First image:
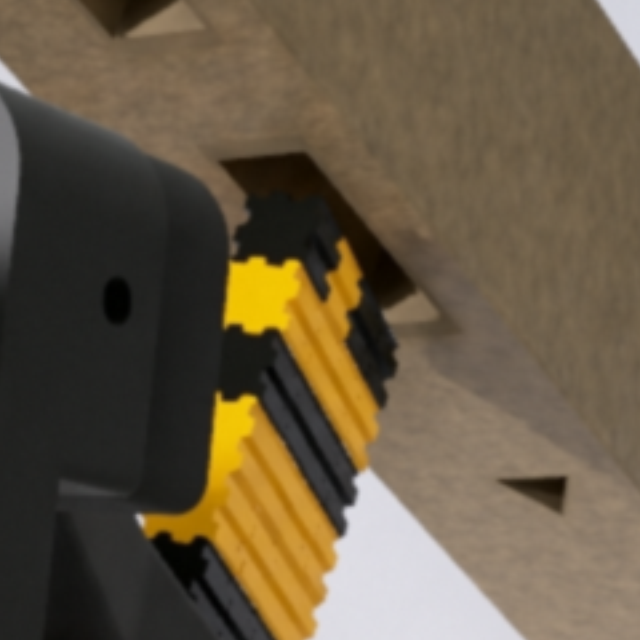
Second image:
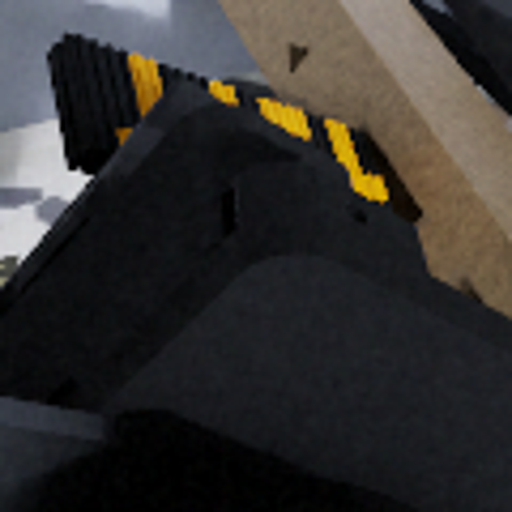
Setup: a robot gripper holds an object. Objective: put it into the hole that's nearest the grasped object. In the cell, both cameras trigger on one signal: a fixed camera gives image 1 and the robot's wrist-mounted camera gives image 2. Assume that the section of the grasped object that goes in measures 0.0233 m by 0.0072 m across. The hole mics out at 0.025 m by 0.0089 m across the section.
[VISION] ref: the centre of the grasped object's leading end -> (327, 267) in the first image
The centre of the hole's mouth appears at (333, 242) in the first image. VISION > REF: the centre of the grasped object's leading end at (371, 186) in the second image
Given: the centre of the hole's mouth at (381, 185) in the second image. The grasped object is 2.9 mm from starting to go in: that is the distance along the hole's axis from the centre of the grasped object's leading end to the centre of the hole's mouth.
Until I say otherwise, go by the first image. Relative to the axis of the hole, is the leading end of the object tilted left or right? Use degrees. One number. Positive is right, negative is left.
+1
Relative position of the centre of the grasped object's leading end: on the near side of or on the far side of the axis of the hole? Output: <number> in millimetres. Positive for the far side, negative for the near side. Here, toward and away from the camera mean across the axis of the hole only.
-0.7
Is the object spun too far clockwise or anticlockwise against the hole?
clockwise
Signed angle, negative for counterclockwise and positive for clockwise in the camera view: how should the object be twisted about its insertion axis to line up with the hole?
-13°
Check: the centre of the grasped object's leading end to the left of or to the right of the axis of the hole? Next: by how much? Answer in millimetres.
Right, 0.2 mm
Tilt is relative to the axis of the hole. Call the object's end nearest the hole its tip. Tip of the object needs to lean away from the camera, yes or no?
Yes
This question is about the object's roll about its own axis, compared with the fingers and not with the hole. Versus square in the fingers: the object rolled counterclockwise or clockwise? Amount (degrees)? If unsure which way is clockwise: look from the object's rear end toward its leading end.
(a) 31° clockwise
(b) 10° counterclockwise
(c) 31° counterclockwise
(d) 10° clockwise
d
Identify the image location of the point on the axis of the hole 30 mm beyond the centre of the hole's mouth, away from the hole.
(242, 548)
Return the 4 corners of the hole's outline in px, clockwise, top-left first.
(215, 160), (306, 151), (444, 319), (357, 325)
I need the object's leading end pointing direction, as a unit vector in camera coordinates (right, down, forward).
[0.25, -0.88, 0.40]
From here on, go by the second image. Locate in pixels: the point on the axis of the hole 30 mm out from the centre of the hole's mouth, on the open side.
(278, 163)
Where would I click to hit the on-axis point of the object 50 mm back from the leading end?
(190, 134)
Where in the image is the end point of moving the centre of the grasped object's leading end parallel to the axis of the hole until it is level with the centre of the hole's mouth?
(380, 188)
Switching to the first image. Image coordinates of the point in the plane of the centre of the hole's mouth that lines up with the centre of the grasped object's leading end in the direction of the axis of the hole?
(336, 238)
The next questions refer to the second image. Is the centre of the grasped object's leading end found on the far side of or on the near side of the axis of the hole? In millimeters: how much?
0.0 mm
